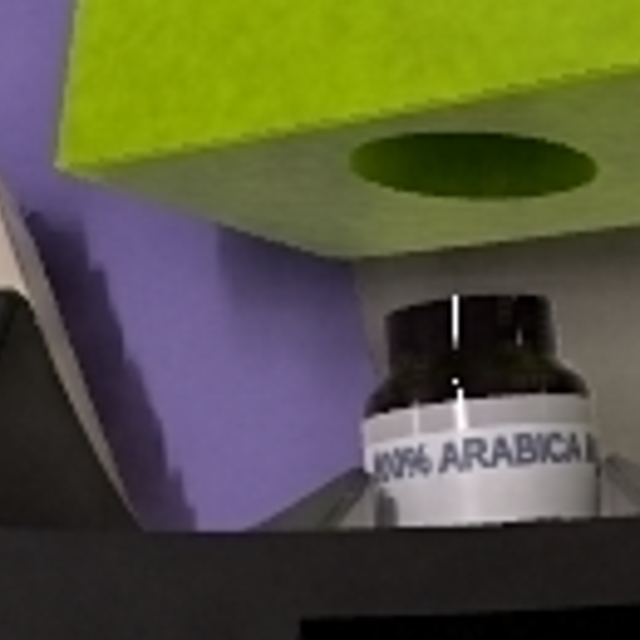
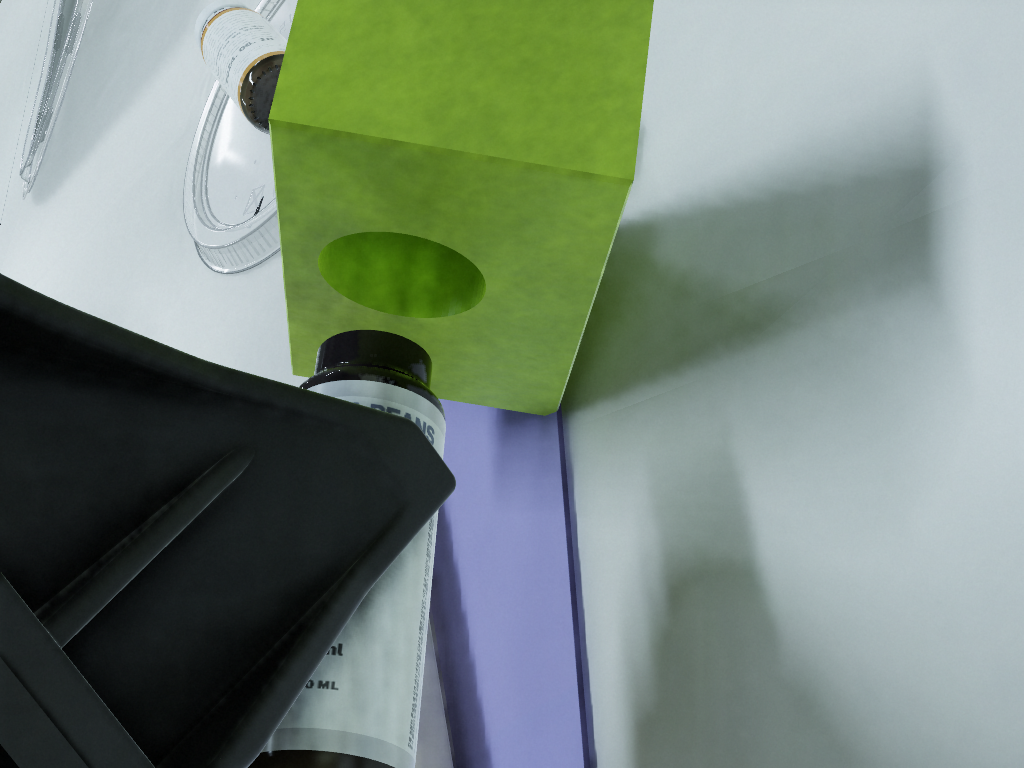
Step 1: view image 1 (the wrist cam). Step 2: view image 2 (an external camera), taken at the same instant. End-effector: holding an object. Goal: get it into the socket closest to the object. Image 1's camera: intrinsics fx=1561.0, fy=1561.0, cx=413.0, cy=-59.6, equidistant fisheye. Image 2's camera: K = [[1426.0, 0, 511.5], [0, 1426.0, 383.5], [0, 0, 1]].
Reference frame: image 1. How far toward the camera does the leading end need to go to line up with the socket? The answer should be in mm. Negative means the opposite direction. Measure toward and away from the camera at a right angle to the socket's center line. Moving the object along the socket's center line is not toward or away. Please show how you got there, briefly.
Image 1: leading end at (468, 313), socket at (472, 168)
Image 2: leading end at (374, 362), socket at (402, 277)
Let g be the gap along the axis, d the offset away from image 1's camera, and s the offset to the right in image 1
s ≈ 0.2 mm
In image 1 it looks 15.4 mm out along the axis: 0.96 g + 0.27 d = 15.4
In image 2 it looks -1.7 mm across the axis (right is positive): 0.84 d + 0.54 s = -1.7
Solving: g = 16.6 mm, d = -2.2 mm
So: -2.2
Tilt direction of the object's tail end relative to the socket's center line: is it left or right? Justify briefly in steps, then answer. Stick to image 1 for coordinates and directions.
Leading end at (468, 313)
20 mm back along its center line: (486, 500)
If it were straight, that would be at (460, 501)
The difference has a component of 26.1 px right
At about 9.75 px/mm, that's 26.1 / 9.75 = 2.7 mm
Its tail end leans asin(2.7 / 20) = 8° that way, so its leading end points left
So: right
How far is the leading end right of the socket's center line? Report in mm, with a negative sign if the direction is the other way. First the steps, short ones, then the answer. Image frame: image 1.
Leading end at (468, 313), socket at (472, 168)
Gap along the axis ≈ 16.6 mm
Pushed straight in, it lands at (474, 162)
Its miss has a component of 2.0 px right
Scale that way ≈ 9.17 px/mm
Offset = 2.0 / 9.17 = 0.2 mm
So: 0.2
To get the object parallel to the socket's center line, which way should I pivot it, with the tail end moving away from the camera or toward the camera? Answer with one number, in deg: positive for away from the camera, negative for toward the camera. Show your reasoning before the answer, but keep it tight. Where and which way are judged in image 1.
If it were straight, the object would be seen about 80° from end-on
It's seen about 79° from end-on
Its tail end leans 80 - 79 = 1° toward the camera, so its leading end points away from the camera
So: 1
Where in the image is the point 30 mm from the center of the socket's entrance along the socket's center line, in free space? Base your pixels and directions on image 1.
(460, 440)
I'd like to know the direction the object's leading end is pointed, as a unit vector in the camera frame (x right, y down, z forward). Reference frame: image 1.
[-0.08, -0.90, 0.42]
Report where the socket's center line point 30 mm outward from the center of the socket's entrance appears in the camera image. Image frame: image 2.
(370, 444)
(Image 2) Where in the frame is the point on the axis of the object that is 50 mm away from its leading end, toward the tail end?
(337, 663)
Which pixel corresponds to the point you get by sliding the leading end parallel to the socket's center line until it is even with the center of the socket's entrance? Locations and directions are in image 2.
(392, 271)
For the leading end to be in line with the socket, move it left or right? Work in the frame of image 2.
right
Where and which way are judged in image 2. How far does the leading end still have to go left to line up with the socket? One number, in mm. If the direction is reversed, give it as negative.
-1.8
